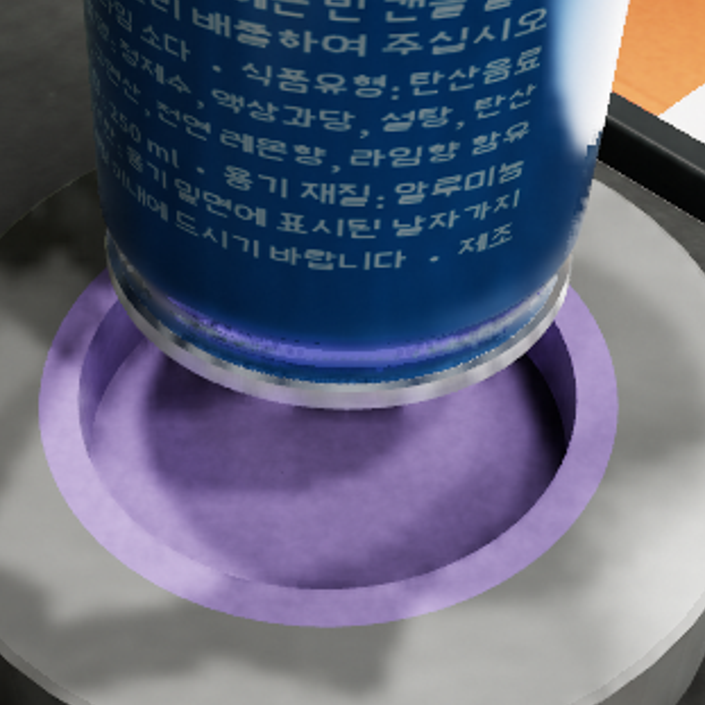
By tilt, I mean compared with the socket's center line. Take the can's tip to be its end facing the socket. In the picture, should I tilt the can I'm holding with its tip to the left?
No
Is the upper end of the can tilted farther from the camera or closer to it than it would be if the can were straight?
farther
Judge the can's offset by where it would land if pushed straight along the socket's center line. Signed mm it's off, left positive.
-1.5 mm
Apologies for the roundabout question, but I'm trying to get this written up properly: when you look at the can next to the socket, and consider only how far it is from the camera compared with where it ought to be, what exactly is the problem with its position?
It's too far from the camera
